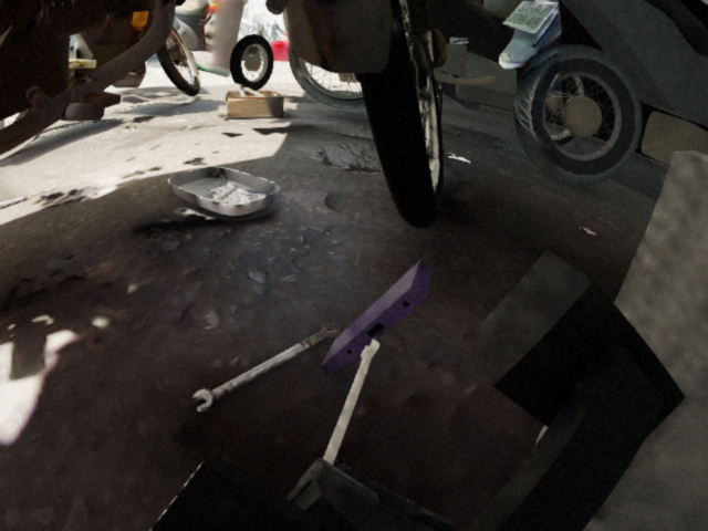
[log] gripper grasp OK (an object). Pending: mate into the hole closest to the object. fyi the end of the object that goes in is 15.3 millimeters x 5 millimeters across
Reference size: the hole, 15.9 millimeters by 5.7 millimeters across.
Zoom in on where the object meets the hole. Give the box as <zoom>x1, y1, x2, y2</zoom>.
<zoom>290, 290, 410, 410</zoom>
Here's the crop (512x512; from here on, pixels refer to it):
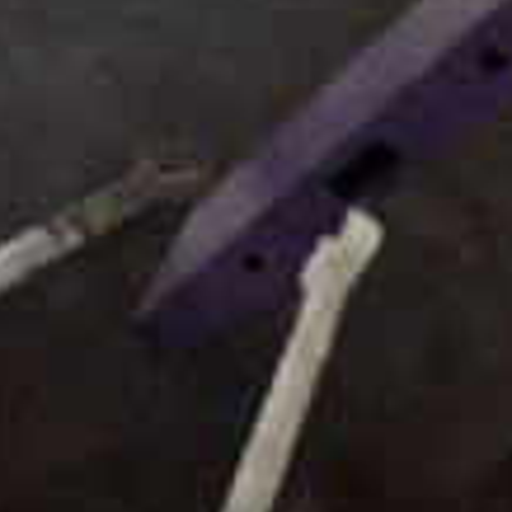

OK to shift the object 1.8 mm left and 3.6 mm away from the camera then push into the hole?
Not yet. Swing the object's tail end 7.1 degrees away from the camera, pivoting on its leading end. Roll it 3.8 degrees clockwise, as seen from its tail end. Then make that move, and push it straight in.

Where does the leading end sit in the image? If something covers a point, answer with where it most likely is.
(350, 229)

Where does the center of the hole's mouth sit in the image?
(363, 171)

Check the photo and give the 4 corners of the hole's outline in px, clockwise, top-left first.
(324, 184), (378, 137), (404, 158), (348, 203)

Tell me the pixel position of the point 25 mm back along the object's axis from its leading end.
(316, 323)

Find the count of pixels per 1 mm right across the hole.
5.8

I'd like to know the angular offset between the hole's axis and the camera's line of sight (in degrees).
41.9 degrees

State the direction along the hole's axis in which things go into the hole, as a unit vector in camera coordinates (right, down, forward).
[0.31, -0.47, 0.83]

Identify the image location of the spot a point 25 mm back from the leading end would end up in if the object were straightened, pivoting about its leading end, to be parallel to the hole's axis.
(305, 335)

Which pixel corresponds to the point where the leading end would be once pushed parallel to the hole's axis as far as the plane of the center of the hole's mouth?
(379, 161)
